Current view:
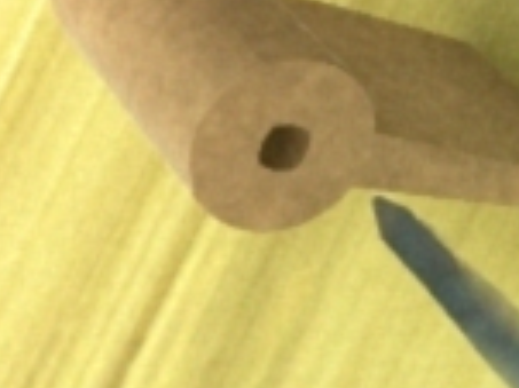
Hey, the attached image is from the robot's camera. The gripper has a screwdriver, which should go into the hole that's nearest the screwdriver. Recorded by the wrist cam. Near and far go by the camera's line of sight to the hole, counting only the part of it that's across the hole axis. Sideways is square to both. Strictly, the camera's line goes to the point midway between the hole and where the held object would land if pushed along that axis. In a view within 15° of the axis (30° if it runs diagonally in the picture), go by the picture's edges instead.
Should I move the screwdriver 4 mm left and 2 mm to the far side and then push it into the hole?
Yes. It's already straight, so go ahead.
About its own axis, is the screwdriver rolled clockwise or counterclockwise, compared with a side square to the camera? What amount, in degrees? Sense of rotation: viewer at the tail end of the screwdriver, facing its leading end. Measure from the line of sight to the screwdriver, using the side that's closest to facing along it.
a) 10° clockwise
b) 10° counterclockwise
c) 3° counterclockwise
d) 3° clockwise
b
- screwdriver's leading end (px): [377, 200]
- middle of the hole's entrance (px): [284, 148]
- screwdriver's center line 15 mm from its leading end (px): [449, 277]
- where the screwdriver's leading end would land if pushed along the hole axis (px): [298, 113]
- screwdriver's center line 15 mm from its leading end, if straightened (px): [448, 278]
